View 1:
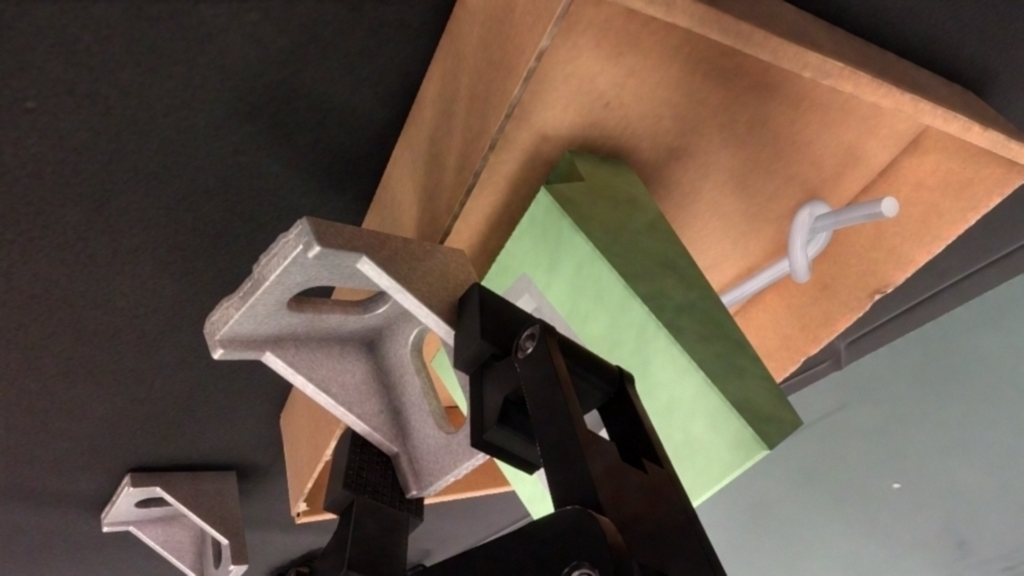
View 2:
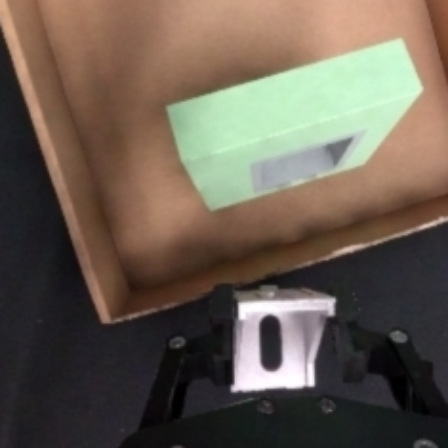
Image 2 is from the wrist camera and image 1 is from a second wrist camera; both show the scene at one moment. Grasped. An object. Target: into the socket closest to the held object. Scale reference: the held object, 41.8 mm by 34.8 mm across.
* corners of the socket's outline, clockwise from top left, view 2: [261, 164], [355, 136], [336, 167], [260, 190]
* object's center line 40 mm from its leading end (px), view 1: [284, 370]
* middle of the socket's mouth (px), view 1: [537, 384]
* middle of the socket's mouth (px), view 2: [302, 166]
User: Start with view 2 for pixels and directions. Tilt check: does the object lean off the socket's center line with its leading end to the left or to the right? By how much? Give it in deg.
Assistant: right, 16°
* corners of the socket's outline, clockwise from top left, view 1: [523, 285], [621, 411], [551, 480], [469, 362]
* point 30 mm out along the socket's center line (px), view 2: [326, 236]
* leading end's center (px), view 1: [452, 366]
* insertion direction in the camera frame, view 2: [-0.29, -0.93, 0.22]
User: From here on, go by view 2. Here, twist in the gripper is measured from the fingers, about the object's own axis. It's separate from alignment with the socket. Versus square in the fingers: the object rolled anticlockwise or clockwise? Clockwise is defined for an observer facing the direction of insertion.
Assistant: clockwise
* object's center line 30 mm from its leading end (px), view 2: [278, 368]
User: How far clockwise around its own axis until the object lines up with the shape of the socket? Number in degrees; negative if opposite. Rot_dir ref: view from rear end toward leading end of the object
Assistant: -8
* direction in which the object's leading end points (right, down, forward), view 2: [-0.03, -0.99, 0.12]
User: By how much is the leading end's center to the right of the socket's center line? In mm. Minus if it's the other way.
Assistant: -25
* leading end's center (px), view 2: [275, 288]
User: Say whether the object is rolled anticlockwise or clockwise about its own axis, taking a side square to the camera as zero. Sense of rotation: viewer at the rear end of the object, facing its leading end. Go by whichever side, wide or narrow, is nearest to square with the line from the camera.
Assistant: clockwise
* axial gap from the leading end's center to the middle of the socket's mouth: 43 mm
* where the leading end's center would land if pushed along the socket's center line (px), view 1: [580, 323]
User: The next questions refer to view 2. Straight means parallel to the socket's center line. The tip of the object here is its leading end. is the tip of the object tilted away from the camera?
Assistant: no
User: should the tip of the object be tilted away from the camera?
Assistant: yes
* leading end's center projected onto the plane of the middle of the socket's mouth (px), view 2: [243, 184]
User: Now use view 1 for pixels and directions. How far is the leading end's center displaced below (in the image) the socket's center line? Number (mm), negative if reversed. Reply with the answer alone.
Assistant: -11
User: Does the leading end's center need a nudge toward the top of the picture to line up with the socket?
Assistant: no
